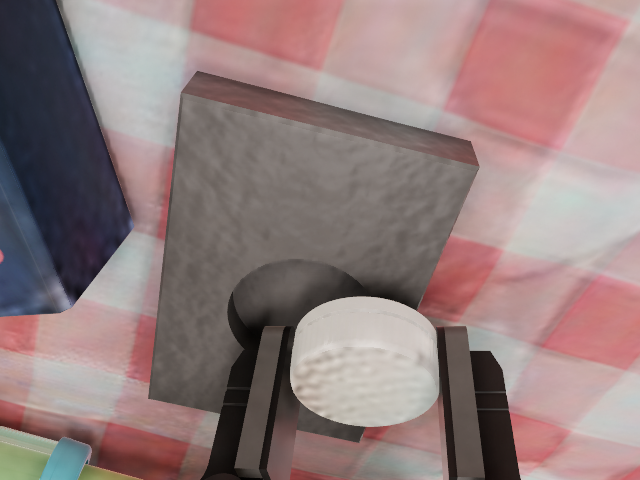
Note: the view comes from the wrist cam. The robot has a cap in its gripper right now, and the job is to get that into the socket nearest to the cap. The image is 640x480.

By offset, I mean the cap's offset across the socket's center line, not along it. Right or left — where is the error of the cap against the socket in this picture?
Right
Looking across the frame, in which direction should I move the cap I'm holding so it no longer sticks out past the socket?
To the left.
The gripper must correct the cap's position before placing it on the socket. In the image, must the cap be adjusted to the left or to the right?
To the left
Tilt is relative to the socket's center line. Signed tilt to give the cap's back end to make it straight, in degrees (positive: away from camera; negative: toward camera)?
-10°
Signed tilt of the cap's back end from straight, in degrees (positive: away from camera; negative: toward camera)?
+10°
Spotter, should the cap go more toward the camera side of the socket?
No
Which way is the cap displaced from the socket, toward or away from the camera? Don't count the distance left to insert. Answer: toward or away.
toward
